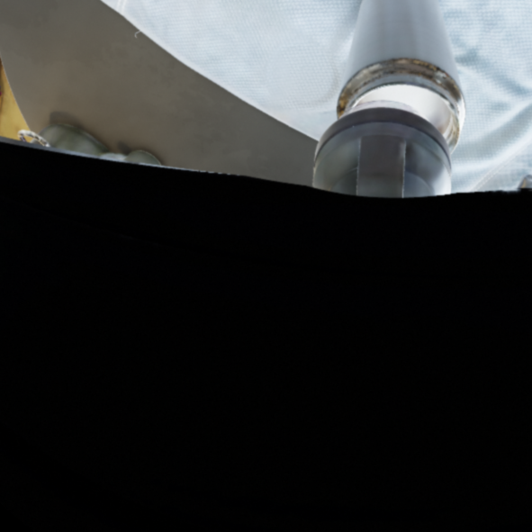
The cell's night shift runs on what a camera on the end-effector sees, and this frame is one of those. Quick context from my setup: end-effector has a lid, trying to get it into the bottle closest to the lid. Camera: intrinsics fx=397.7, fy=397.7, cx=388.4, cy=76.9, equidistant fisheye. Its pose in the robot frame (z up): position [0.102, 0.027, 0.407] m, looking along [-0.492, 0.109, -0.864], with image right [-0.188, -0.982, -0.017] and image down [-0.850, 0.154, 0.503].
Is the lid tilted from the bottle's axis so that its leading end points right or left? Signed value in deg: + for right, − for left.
0

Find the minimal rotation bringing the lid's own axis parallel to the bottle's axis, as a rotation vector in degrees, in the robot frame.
[-1, -5, 0]

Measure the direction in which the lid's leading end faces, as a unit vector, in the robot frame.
[-0.08, 0.02, -1.00]

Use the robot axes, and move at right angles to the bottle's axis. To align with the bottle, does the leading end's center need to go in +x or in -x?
+x

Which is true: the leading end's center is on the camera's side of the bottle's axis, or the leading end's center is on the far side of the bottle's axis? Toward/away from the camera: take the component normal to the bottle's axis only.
Far side

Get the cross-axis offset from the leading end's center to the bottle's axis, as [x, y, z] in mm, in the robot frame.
[4.9, -12.1, 0.0]

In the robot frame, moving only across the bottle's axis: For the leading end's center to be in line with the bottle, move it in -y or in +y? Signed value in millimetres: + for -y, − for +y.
12

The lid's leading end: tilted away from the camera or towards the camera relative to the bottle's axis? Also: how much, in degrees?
Away, 5°
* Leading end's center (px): (383, 147)
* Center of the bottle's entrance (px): (401, 134)
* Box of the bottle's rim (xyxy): [345, 85, 457, 173]
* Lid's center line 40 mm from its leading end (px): (381, 190)
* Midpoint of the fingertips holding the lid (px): (379, 229)
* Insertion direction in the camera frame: [0.02, -0.50, 0.86]
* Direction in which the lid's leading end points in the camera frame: [0.02, -0.43, 0.90]
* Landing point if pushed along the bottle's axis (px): (383, 142)
